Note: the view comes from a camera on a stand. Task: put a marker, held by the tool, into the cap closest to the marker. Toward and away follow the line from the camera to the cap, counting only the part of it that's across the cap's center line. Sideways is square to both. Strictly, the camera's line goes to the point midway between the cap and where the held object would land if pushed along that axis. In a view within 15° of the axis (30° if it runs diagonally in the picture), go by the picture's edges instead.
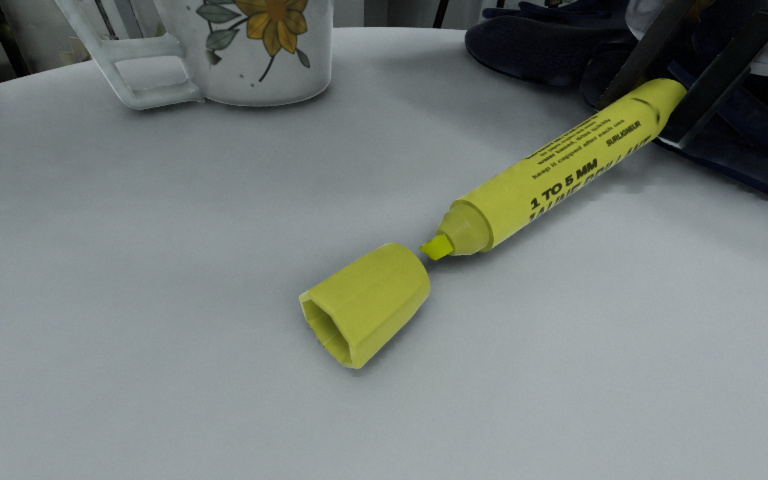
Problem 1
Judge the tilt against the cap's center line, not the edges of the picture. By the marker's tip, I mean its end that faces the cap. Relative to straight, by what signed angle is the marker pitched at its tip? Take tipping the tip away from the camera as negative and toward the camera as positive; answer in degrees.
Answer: -14°
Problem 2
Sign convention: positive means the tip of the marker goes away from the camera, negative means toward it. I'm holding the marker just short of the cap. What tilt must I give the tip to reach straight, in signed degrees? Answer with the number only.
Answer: -14
